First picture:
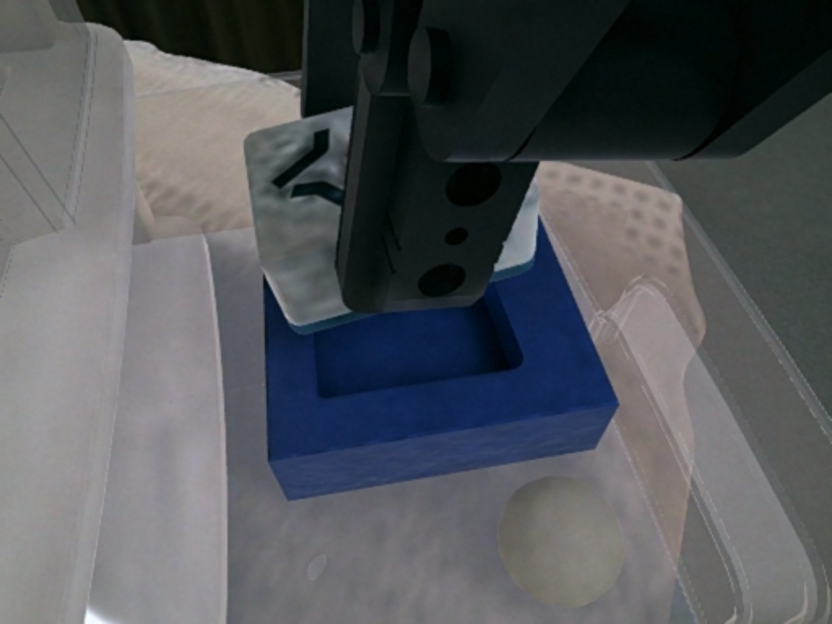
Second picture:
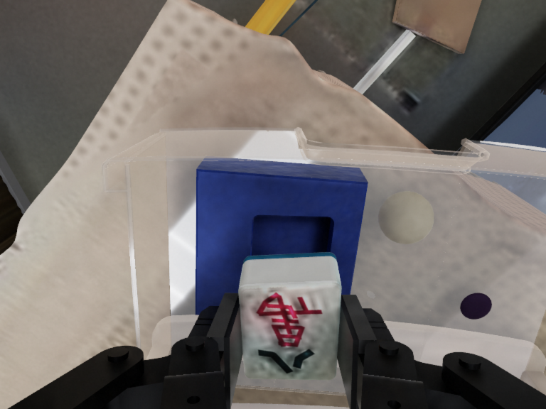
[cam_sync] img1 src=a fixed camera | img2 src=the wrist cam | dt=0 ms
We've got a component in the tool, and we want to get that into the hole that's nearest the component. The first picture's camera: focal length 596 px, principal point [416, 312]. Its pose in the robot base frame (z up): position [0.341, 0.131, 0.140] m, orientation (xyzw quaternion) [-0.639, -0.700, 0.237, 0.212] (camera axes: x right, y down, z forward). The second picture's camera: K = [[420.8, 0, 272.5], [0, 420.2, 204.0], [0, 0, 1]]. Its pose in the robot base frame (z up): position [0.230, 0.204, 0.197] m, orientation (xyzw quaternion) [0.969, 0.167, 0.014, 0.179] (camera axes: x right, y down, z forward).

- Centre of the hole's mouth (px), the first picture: [408, 317]
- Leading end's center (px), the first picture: [394, 238]
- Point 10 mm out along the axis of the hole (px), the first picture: [407, 289]
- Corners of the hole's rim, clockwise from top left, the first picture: [302, 273], [486, 248], [526, 367], [312, 400]
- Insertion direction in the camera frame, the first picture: [0.01, 0.60, 0.80]
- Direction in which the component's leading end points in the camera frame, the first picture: [0.11, 0.58, 0.81]
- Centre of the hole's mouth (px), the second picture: [289, 261]
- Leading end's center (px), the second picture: [289, 299]
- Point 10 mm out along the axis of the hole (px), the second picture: [289, 273]
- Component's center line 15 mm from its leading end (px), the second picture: [289, 327]
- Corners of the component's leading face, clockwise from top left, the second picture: [242, 251], [336, 250], [331, 343], [248, 342]
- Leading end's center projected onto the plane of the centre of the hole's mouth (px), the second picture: [289, 266]
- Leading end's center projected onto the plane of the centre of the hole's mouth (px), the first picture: [398, 319]
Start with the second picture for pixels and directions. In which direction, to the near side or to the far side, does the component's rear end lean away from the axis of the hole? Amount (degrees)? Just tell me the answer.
Far side, 6 degrees
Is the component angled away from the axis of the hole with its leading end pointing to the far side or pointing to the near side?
Near side
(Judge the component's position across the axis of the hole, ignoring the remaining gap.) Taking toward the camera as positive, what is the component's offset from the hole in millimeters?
-2.2 mm
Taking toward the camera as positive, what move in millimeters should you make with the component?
2.2 mm
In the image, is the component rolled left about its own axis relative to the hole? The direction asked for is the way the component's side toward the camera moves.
Yes
